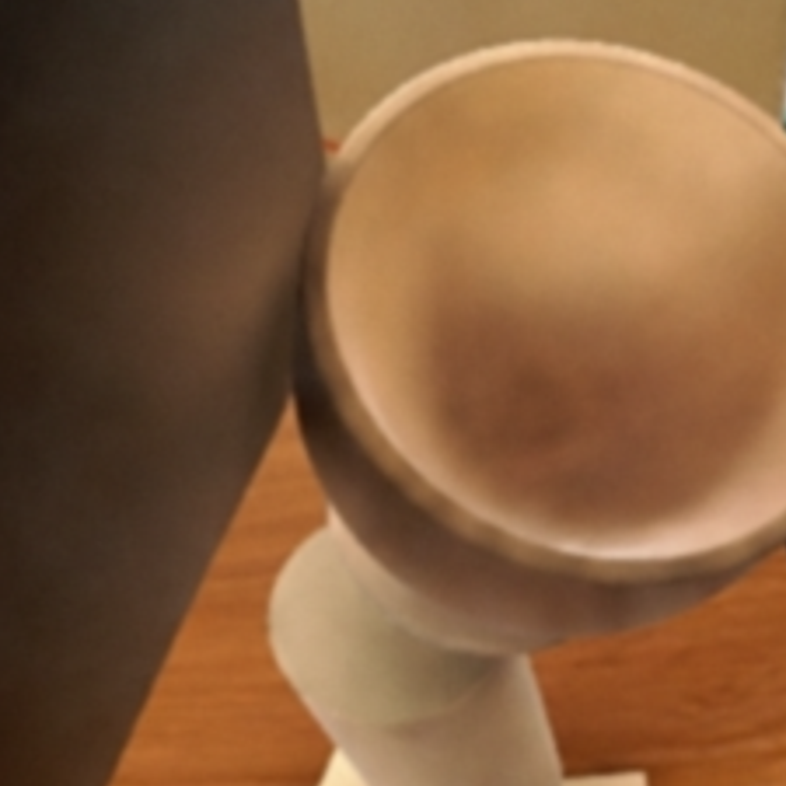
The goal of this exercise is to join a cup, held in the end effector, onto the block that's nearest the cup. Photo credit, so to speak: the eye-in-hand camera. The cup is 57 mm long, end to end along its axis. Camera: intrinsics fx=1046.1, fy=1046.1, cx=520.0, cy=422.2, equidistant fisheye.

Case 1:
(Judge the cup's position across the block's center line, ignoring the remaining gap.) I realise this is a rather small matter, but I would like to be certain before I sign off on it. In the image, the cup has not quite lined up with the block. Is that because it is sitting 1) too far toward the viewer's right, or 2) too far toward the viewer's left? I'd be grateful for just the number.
1

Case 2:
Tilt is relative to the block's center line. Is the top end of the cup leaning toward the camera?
Yes

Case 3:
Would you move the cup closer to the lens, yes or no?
Yes

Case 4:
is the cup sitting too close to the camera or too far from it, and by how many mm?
too far from the camera, 9 mm

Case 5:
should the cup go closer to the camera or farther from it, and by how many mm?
closer to the camera, 9 mm

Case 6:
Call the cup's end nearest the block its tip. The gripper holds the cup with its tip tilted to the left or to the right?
The tip is tilted to the left.

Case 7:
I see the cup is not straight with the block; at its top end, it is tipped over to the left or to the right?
It is tipped to the right.

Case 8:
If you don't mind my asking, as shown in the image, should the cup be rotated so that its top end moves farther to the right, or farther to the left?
Its top end should move 8° farther to the left.
